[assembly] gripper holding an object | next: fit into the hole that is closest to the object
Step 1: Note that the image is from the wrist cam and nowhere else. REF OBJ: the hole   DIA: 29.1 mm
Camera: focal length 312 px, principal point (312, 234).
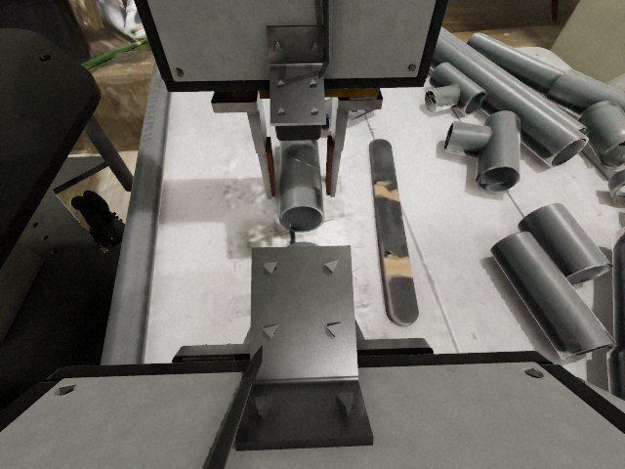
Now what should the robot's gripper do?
Swing the object's back end 5 degrees farther from the camera, pivoting on its leading end. Shift the object 1.7 mm farther from the camera. Then guide it straight in.
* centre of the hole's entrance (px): (302, 218)
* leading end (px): (303, 253)
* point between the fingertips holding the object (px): (304, 300)
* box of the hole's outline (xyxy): [281, 205, 322, 230]
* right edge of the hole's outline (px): (322, 218)
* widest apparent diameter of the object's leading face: 41 px
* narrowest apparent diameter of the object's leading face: 24 px
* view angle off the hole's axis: 53 degrees
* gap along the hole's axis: 30.1 mm
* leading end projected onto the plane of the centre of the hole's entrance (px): (302, 217)
